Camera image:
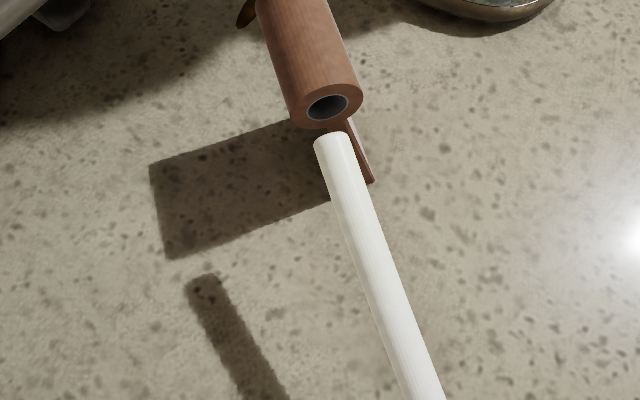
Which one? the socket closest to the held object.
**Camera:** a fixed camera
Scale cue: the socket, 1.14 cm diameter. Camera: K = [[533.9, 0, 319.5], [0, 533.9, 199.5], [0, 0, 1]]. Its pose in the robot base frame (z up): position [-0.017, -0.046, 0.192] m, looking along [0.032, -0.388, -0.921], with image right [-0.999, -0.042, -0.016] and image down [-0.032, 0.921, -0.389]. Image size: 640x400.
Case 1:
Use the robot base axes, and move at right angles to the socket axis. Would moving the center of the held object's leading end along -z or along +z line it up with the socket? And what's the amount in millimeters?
-z, 2.3 mm

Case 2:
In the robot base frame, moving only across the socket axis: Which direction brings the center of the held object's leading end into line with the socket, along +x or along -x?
-x
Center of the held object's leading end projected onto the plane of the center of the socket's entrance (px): (318, 105)
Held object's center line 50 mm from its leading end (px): (388, 314)
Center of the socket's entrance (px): (327, 107)

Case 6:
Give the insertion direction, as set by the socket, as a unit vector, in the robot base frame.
[0.33, -0.94, 0.00]

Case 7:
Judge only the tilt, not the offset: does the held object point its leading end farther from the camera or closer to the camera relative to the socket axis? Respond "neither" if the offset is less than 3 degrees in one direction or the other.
Closer
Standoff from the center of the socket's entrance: 10.0 mm
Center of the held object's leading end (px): (328, 135)
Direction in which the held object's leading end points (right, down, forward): [-0.31, -0.95, 0.10]

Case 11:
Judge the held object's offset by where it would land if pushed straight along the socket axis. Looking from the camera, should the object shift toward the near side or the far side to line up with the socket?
Far side
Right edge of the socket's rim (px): (346, 100)
